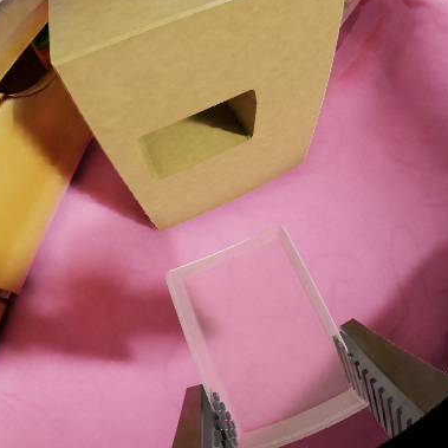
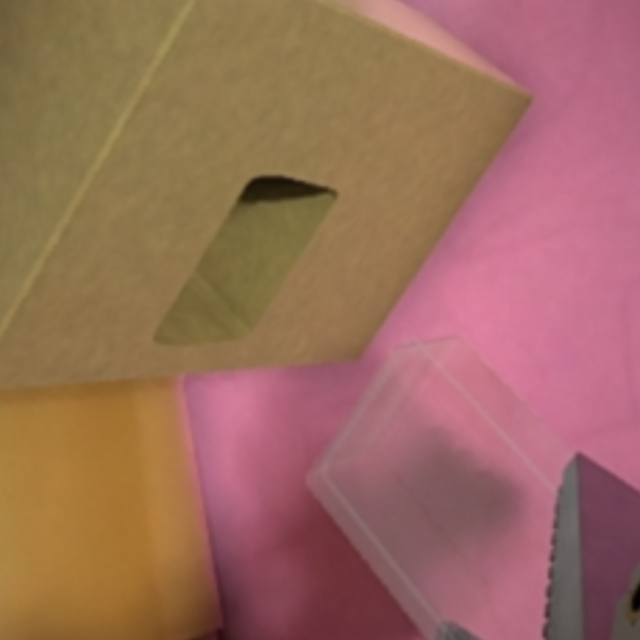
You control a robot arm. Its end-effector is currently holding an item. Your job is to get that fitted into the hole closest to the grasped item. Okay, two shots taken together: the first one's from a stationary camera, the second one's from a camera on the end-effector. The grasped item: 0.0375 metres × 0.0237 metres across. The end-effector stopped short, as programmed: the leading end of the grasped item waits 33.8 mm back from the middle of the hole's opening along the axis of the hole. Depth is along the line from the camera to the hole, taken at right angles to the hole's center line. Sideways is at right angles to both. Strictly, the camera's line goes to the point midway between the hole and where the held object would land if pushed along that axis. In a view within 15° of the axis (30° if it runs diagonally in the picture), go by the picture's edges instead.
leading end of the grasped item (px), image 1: (226, 253)
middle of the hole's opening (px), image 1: (201, 139)
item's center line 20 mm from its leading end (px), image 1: (250, 309)
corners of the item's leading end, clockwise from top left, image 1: (160, 269), (281, 217), (279, 235), (180, 277)
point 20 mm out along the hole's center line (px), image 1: (229, 189)
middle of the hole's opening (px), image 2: (249, 263)
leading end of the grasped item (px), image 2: (378, 400)
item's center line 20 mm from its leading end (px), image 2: (443, 474)
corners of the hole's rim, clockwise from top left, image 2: (254, 171), (343, 188), (245, 342), (146, 346)
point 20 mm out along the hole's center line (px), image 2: (310, 327)
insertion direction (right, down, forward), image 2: [-0.69, -0.56, 0.45]
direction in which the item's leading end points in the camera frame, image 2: [-0.66, -0.61, 0.44]
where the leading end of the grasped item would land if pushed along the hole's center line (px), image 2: (278, 295)
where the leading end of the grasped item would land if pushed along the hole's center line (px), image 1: (185, 170)
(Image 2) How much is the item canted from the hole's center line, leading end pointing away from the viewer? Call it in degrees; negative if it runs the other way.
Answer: -1.4
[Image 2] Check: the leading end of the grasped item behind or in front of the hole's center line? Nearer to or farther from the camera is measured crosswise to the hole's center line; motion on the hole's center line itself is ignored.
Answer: behind
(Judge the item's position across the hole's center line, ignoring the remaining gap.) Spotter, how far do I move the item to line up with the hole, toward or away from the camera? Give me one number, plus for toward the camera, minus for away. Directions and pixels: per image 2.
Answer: +16.9 mm
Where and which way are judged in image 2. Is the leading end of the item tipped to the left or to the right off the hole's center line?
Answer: right
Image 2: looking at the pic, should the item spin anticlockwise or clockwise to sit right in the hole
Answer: clockwise
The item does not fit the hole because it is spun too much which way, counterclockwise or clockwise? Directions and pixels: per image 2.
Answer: counterclockwise
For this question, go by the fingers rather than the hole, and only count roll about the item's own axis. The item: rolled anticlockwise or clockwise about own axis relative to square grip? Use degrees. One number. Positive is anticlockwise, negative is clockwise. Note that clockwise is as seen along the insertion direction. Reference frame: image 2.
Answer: 1.3
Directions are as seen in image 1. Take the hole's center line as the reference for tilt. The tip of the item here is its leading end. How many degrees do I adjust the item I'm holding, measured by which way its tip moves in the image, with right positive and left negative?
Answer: -3.0°
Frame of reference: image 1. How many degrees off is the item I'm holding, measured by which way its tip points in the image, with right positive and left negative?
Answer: 3.0°
